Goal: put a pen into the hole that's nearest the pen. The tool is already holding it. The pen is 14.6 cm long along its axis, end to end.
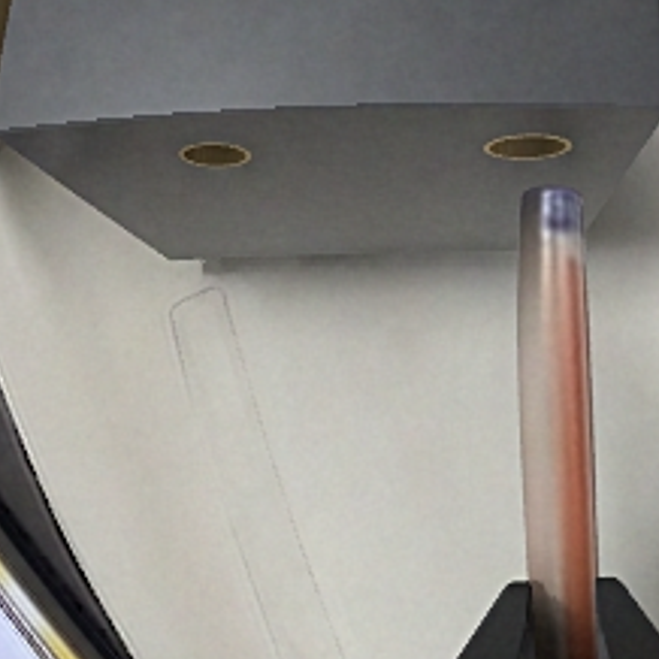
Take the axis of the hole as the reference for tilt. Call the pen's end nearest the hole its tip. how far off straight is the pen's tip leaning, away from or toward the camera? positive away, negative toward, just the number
+9.8°
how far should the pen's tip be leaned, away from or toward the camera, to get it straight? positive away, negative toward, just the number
-9.8°
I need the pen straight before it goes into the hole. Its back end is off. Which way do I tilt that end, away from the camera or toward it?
Away from the camera.
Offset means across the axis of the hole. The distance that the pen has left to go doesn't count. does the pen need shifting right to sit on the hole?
no
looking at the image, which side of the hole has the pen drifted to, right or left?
right
